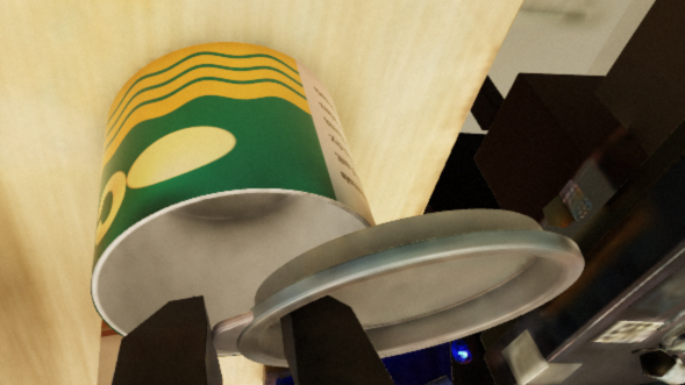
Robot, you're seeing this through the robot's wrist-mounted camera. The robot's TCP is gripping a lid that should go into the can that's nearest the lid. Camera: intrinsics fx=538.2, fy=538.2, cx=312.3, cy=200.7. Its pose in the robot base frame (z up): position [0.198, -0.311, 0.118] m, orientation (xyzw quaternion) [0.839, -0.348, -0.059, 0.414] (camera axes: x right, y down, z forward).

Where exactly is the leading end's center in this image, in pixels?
(396, 277)

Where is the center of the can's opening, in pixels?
(245, 287)

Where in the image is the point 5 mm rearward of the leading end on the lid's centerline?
(403, 301)

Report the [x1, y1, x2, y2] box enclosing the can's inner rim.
[98, 193, 378, 353]

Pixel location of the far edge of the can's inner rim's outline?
(271, 347)

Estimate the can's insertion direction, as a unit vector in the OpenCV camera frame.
[-0.19, -0.74, 0.65]

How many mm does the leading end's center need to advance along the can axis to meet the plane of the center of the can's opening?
10.7 mm

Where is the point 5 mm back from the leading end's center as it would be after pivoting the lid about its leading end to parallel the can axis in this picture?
(403, 298)

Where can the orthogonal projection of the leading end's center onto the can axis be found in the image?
(250, 330)

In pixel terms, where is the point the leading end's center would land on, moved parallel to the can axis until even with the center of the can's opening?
(382, 236)

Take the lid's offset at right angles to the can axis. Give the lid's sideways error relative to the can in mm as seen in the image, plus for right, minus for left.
+31.9 mm

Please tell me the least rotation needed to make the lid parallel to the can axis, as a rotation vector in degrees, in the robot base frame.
[-10, 8, 0]

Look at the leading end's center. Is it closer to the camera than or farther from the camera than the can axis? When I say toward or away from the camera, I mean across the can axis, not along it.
Closer

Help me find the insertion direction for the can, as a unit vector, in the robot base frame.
[0.00, 0.00, -1.00]

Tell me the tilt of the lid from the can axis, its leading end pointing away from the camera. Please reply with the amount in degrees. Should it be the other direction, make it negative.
-13
